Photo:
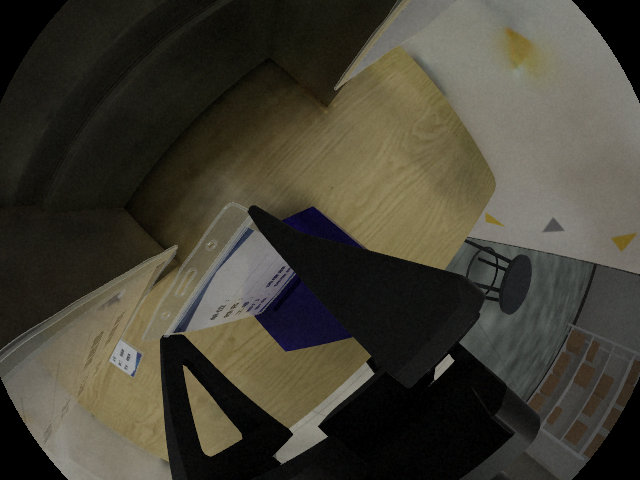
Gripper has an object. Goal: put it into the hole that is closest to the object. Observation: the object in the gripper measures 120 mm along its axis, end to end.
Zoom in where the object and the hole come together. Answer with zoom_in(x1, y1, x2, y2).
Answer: zoom_in(130, 130, 440, 440)
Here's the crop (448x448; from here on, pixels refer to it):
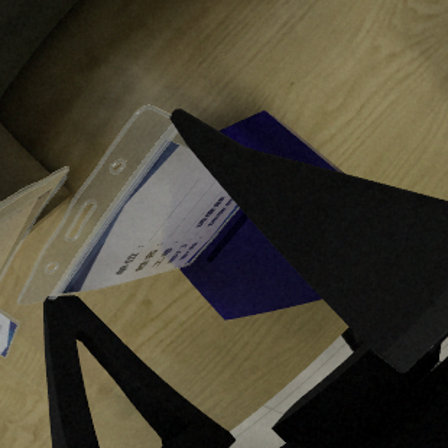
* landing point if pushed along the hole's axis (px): (249, 217)
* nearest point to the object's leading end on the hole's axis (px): (223, 221)
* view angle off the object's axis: 21°
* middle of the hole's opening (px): (242, 219)
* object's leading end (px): (230, 218)
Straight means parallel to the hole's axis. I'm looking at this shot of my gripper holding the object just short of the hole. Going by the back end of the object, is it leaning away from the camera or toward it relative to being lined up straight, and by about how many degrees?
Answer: Toward the camera, 7°
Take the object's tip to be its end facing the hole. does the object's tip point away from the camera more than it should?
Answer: yes
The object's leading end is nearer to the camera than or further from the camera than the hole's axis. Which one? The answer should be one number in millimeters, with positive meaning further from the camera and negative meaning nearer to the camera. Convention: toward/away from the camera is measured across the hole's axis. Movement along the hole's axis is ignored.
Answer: -4.6
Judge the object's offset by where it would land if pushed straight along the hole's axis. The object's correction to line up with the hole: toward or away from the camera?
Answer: Away
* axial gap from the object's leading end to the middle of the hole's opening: 25.5 mm
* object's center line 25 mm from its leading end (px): (211, 219)
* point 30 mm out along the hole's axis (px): (219, 221)
